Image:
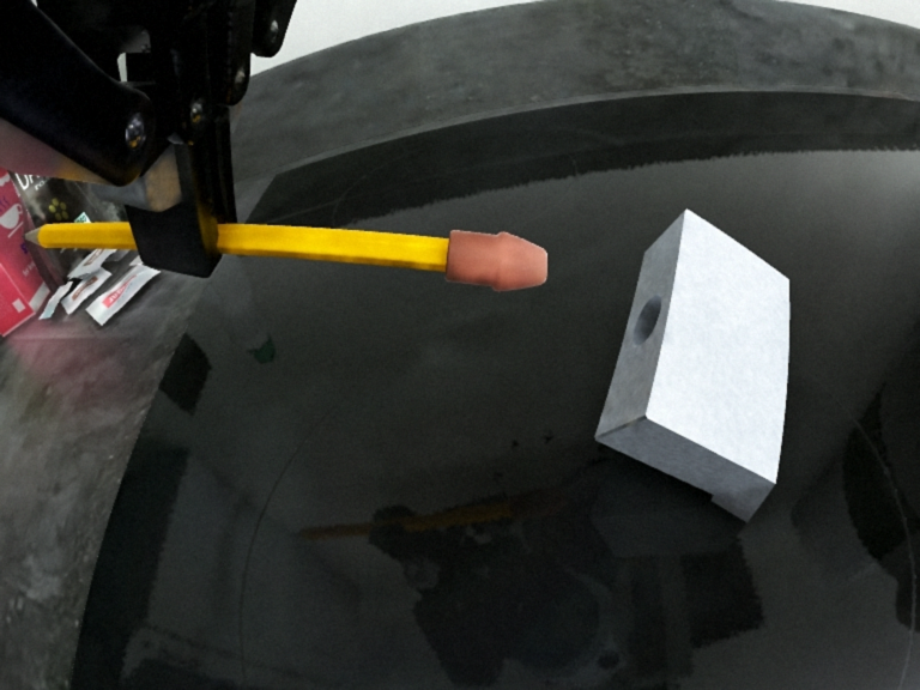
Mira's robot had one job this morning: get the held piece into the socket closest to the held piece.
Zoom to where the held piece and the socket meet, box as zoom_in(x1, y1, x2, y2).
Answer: zoom_in(210, 90, 720, 600)
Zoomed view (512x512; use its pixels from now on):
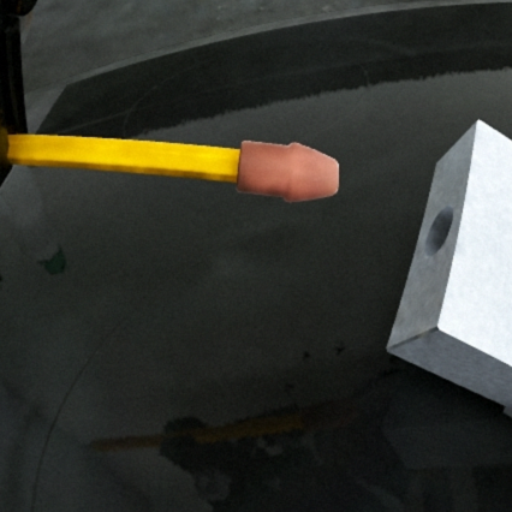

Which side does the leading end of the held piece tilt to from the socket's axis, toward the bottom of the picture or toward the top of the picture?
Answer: Up

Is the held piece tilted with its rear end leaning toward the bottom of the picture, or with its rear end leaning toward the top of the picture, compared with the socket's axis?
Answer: Down

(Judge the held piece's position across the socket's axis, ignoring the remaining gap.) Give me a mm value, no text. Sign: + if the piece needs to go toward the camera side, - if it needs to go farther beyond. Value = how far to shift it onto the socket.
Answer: -5.5

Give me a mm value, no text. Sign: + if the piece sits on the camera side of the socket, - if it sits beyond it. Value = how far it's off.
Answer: 5.5

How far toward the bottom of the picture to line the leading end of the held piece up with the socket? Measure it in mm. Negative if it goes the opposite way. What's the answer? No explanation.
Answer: -0.2
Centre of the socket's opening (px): [438, 231]
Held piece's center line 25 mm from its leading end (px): [227, 164]
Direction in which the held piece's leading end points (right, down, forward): [0.99, 0.11, 0.02]
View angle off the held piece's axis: 80°
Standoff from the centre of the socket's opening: 29.4 mm
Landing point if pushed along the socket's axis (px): [445, 235]
